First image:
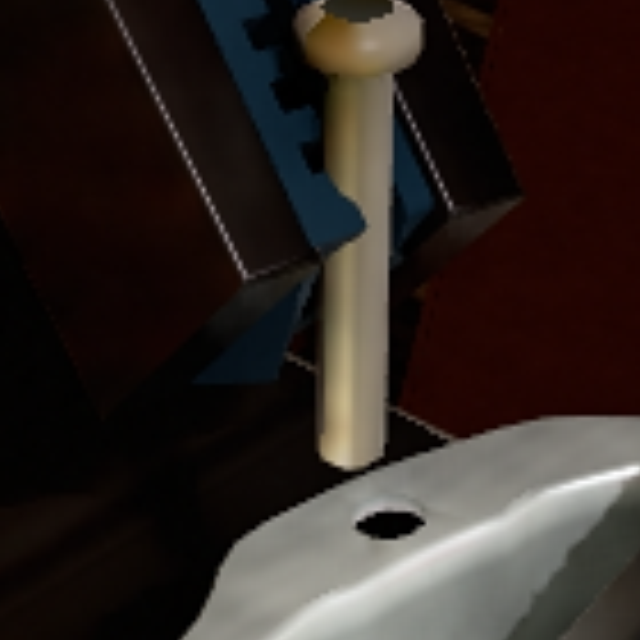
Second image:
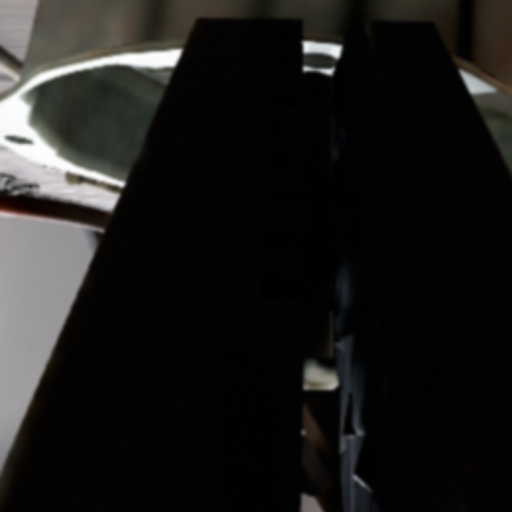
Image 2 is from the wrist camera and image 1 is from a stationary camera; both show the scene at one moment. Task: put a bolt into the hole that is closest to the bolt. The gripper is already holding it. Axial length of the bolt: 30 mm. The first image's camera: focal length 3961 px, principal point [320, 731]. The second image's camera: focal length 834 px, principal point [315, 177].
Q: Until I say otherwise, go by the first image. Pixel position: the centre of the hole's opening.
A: [388, 516]

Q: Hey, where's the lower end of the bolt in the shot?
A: [350, 456]

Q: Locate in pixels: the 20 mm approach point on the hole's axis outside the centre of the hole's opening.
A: [370, 239]

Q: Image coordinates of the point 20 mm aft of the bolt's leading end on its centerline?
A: [355, 165]

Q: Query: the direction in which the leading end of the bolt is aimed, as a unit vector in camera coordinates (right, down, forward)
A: [-0.01, 0.81, 0.59]

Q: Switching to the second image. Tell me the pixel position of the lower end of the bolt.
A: [312, 75]

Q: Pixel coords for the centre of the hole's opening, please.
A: [317, 60]

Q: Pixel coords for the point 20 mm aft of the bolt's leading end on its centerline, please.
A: [310, 276]

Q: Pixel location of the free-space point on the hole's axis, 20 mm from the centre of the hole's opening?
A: [297, 250]

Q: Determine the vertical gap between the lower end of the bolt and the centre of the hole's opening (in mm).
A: 2.9

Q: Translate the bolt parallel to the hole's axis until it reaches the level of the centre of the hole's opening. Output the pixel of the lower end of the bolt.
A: [315, 48]

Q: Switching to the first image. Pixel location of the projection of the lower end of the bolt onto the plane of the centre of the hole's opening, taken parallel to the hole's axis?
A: [353, 494]

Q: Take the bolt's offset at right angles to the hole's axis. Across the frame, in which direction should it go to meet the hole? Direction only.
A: right

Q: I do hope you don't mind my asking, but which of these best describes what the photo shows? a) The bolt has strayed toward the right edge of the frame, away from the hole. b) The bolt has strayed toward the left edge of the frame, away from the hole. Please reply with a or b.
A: b

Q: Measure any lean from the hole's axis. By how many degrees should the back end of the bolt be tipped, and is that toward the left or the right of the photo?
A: 4.4°, toward the left.

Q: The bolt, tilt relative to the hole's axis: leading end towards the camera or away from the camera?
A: towards

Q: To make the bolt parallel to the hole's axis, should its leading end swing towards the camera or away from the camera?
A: away

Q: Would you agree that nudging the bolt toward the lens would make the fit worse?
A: No

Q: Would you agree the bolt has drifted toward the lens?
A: No

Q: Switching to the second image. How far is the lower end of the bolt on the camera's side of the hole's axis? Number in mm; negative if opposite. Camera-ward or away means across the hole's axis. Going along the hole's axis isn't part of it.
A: 3.3

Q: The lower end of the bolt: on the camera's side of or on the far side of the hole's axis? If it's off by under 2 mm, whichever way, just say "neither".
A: camera's side
